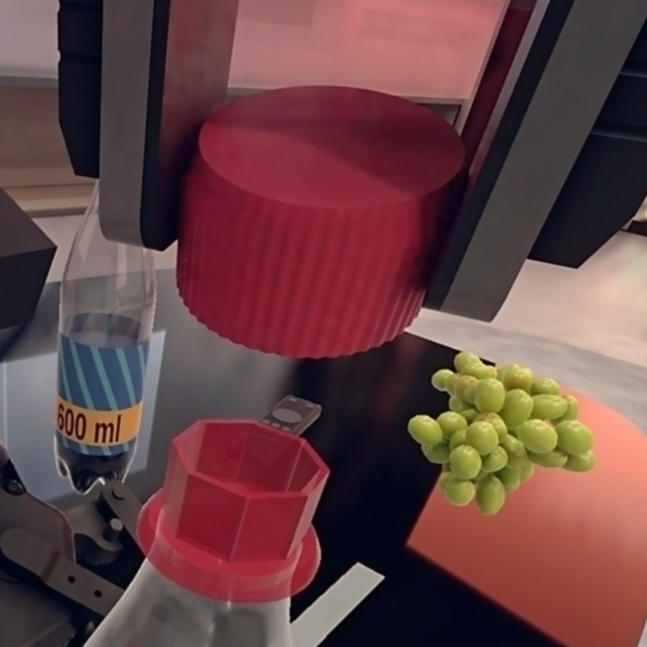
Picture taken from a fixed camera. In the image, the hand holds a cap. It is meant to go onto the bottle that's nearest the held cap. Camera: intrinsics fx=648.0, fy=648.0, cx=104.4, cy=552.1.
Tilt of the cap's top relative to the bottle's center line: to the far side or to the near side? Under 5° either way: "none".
near side

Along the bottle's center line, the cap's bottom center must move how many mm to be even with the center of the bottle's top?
28.2 mm

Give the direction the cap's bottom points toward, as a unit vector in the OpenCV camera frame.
[0.04, 0.56, 0.83]

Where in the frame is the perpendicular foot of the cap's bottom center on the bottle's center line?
[298, 268]

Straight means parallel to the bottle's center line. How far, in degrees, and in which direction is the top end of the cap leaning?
2° to the left

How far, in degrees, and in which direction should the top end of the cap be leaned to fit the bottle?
2° to the right

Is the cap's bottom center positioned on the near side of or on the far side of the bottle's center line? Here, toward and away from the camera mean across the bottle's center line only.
near side

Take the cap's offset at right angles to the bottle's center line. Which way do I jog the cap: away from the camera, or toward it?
away

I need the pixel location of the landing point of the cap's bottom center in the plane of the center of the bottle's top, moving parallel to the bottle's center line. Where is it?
[246, 469]

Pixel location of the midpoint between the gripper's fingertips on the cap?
[314, 193]

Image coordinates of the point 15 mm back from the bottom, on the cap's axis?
[325, 150]

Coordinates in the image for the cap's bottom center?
[297, 278]

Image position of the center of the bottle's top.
[249, 454]
